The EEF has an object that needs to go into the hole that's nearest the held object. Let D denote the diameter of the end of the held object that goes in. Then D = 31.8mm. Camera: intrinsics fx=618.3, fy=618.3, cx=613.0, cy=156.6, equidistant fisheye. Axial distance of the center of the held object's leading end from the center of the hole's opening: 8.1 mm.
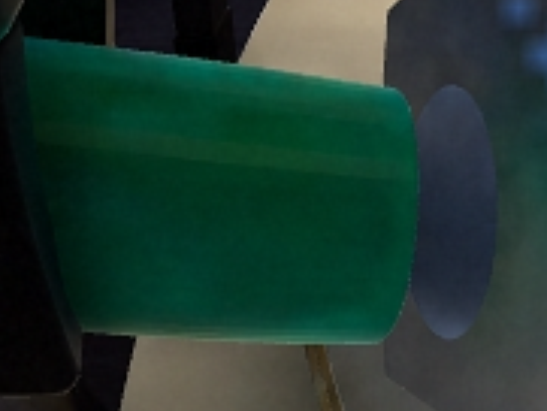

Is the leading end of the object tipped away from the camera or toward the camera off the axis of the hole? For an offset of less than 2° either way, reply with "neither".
neither

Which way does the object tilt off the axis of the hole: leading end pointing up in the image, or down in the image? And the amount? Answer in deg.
4° down
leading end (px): (379, 216)
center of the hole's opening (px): (440, 212)
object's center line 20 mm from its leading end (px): (219, 202)
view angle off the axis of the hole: 68°
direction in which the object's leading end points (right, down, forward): [0.80, 0.11, 0.59]
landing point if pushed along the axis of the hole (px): (438, 217)
